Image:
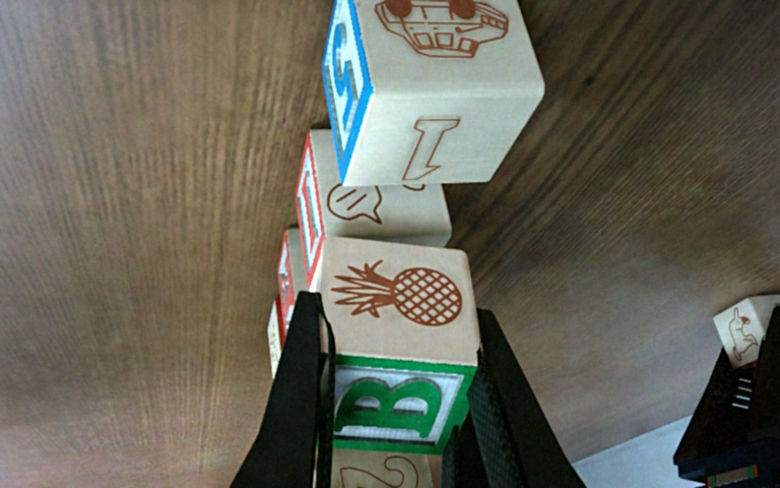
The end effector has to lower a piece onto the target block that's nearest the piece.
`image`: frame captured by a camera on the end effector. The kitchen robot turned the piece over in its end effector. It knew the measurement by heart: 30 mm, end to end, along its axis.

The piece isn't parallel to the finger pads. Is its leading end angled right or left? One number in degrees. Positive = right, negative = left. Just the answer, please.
+1
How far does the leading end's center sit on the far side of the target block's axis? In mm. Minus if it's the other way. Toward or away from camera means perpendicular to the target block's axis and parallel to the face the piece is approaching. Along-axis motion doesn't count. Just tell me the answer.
-12
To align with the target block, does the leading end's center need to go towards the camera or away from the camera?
away
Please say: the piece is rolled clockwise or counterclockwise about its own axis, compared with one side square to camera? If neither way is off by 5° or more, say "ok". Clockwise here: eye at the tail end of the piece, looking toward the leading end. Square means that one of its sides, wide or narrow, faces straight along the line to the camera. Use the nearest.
clockwise
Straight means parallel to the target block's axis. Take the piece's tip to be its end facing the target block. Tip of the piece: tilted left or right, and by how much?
Right by 6°
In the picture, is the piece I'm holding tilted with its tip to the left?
No
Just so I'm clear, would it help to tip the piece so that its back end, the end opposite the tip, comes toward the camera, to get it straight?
No
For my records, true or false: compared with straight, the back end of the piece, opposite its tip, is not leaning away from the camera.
True
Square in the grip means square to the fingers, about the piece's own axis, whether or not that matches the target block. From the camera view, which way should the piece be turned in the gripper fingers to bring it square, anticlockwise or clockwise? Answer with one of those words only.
clockwise
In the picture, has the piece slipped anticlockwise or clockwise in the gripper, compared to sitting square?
anticlockwise
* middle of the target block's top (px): (377, 265)
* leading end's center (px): (385, 292)
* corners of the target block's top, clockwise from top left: (324, 240), (455, 233), (420, 286), (307, 294)
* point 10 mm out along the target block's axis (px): (384, 304)
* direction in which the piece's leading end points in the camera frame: [-0.03, -0.68, 0.74]
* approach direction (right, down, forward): [-0.17, -0.89, 0.42]
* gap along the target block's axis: 12 mm
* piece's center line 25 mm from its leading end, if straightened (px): (406, 406)
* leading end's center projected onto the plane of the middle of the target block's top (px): (376, 244)
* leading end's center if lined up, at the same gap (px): (385, 311)
